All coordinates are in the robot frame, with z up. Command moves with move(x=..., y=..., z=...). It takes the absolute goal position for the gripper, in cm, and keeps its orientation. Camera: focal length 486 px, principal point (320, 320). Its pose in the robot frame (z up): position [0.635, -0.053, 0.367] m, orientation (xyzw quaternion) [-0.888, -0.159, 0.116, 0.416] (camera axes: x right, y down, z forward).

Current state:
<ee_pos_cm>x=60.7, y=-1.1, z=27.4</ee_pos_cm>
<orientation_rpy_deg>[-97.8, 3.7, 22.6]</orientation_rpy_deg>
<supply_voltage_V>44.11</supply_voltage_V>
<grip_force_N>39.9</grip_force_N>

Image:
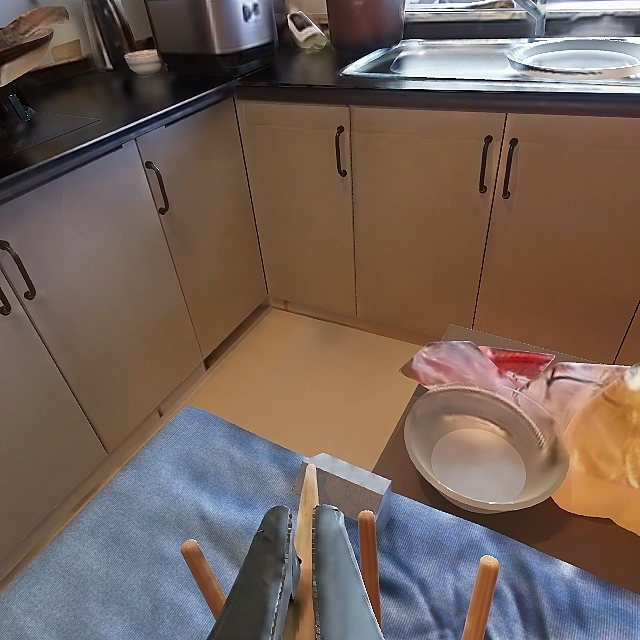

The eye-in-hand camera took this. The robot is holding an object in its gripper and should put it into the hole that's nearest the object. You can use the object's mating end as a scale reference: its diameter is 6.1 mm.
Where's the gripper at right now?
x=60.7, y=-1.1, z=27.4

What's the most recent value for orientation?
[-97.8, 3.7, 22.6]

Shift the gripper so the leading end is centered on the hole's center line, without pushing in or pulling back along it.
move(x=61.3, y=-1.6, z=26.9)
